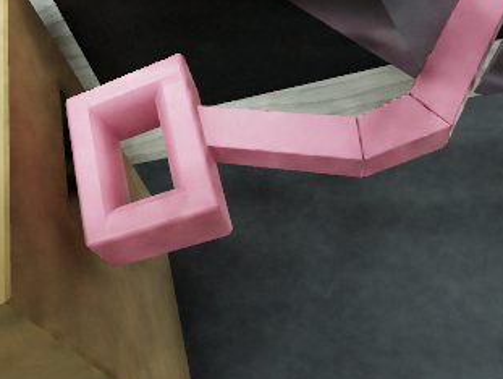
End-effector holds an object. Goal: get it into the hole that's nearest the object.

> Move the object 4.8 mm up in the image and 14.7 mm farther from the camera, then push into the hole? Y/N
No. Twist the object 9° clockwise, as seen from its tail end. Then make that move, and guide it straight in.
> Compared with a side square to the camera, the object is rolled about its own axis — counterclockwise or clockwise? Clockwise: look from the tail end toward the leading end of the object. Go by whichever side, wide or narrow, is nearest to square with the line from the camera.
clockwise
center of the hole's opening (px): (78, 159)
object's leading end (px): (86, 183)
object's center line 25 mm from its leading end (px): (225, 135)
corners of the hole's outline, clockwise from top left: (59, 85), (85, 125), (97, 237), (68, 203)
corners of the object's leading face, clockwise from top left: (62, 97), (89, 131), (111, 270), (83, 248)
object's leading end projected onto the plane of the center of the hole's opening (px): (65, 191)
